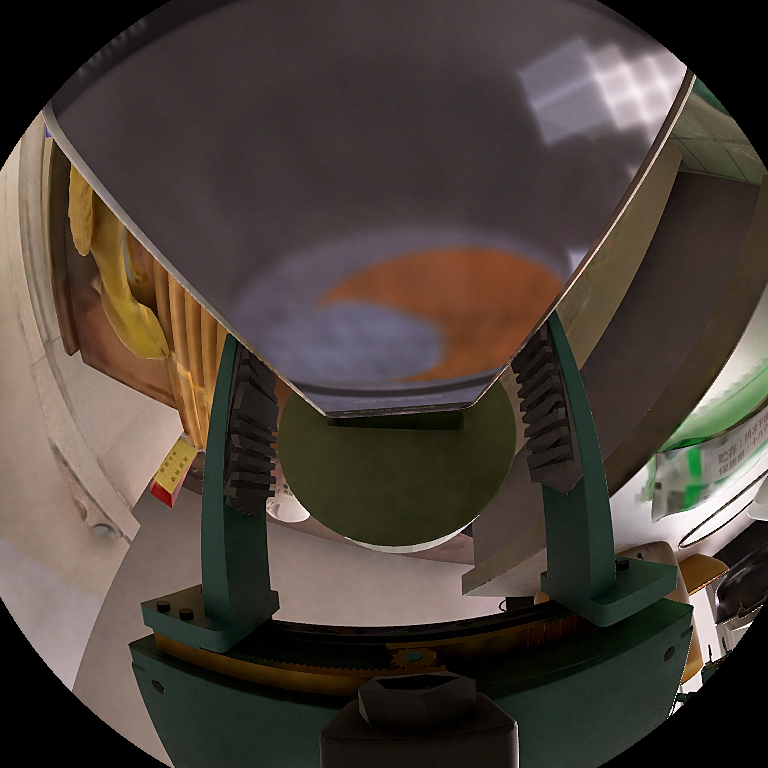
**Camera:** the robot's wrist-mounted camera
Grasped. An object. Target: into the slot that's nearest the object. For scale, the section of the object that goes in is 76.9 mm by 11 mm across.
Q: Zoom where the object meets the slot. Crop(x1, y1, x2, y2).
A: crop(170, 0, 610, 440)
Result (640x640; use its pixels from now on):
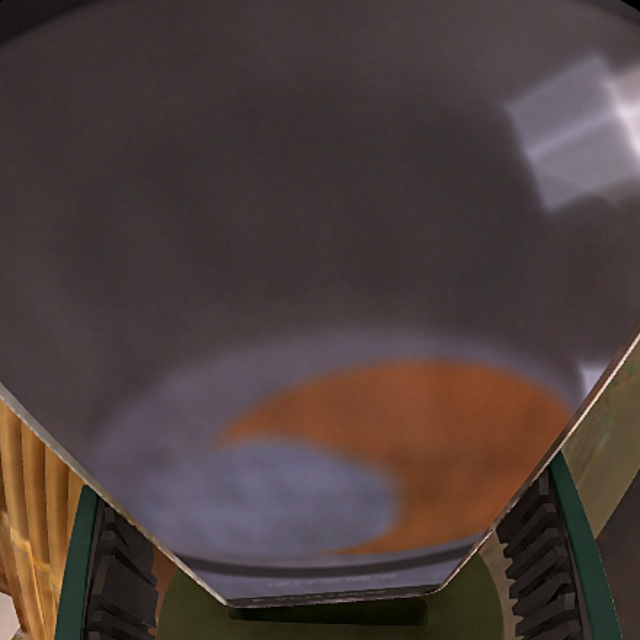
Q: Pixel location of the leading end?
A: (332, 589)
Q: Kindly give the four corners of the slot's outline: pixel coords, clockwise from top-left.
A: (232, 593), (427, 598), (428, 626), (227, 619)
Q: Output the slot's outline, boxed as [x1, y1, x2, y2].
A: [227, 593, 428, 626]
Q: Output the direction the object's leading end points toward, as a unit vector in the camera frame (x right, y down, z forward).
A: [0.06, 0.31, 0.95]
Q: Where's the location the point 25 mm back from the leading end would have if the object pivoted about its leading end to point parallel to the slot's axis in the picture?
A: (328, 547)
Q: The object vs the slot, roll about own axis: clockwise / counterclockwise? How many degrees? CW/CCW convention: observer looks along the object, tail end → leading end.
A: counterclockwise, 7 deg
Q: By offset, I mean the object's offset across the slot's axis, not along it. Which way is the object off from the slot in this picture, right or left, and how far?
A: Right, 2.6 mm
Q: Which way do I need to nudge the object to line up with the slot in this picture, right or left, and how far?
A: Left, 2.6 mm
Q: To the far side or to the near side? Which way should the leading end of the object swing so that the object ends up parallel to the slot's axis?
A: near side
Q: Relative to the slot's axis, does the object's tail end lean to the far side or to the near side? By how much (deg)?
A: near side, 17 deg
